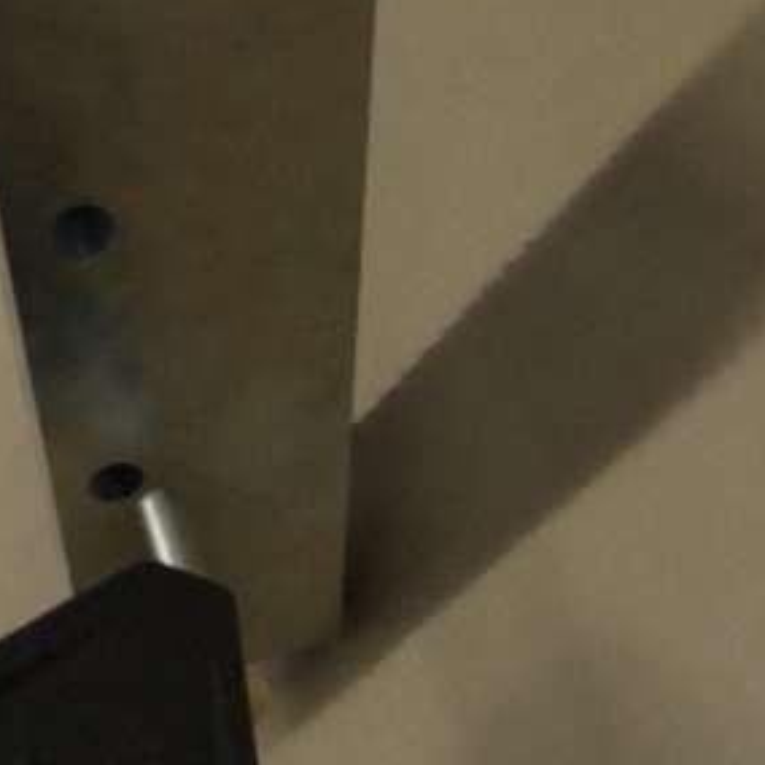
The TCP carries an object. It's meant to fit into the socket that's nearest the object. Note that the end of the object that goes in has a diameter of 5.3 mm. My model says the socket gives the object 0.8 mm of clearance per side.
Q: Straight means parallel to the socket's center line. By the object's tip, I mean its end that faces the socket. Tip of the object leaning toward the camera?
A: Yes
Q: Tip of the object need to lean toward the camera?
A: No
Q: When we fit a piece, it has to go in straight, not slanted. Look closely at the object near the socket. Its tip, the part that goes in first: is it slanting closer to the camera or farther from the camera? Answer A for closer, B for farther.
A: A
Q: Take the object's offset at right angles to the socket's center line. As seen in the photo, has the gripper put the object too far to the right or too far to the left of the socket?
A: It has put it too far to the right.
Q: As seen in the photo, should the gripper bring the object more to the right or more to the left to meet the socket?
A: It should bring it more to the left.
